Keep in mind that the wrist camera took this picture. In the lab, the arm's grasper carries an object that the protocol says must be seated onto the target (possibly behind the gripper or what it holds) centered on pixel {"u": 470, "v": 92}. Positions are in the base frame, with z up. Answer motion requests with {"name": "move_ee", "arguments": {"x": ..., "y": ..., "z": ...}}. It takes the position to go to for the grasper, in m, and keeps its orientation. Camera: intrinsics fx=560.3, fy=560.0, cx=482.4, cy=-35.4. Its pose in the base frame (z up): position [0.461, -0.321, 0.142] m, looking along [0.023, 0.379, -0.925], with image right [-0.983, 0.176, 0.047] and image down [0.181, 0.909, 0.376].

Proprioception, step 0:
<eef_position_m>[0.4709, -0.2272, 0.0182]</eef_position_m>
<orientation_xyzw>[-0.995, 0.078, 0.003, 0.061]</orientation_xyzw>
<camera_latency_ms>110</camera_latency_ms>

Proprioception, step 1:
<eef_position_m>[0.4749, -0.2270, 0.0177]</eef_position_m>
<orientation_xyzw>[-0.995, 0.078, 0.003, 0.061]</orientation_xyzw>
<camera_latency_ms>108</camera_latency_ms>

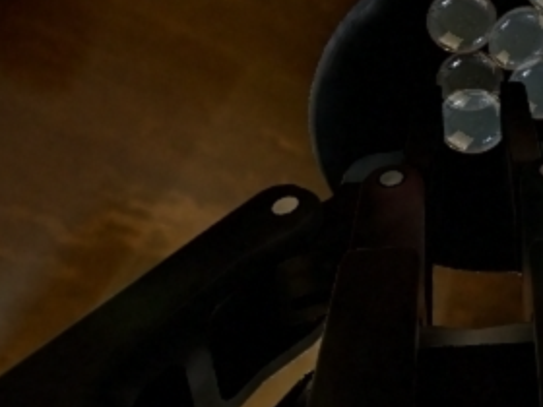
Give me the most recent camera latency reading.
108 ms
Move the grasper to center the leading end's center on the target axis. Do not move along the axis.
{"name": "move_ee", "arguments": {"x": 0.4743, "y": -0.2318, "z": 0.0177}}
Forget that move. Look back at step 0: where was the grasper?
[0.4709, -0.2272, 0.0182]
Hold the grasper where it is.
{"name": "move_ee", "arguments": {"x": 0.4749, "y": -0.2270, "z": 0.0177}}
